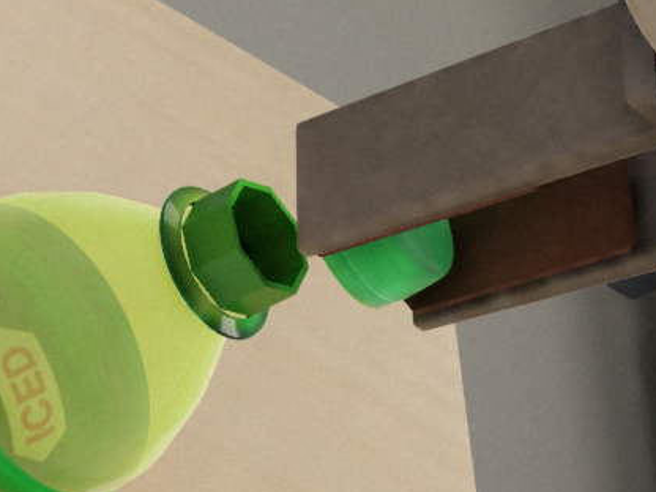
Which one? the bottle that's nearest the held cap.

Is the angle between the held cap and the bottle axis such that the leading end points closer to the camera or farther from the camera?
Closer
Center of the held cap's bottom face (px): (347, 239)
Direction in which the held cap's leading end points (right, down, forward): [-0.80, 0.43, 0.42]
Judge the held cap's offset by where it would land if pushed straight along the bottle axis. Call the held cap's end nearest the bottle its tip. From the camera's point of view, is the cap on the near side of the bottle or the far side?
The near side.
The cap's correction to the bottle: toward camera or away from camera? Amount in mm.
Away from camera, 5 mm.
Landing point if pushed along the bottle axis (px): (274, 275)
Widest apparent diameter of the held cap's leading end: 154 px
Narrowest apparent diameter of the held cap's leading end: 59 px
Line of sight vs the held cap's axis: 67 deg
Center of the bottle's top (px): (268, 235)
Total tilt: 7 deg
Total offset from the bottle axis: 9 mm
